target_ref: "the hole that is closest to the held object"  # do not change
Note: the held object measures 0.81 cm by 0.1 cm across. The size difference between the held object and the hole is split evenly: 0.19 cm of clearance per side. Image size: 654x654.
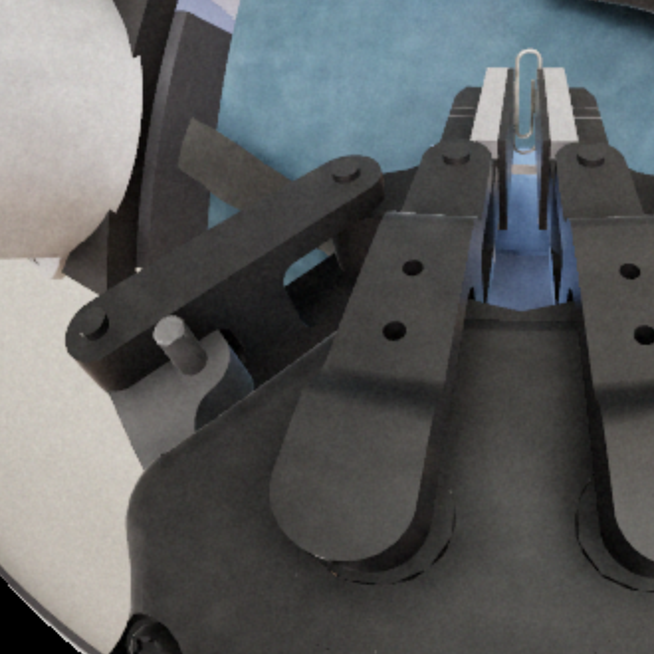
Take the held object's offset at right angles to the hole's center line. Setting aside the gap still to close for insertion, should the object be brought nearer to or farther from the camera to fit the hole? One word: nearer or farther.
farther

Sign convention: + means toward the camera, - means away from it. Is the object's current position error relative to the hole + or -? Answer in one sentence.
The error is +.

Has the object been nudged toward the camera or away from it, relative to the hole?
Toward it
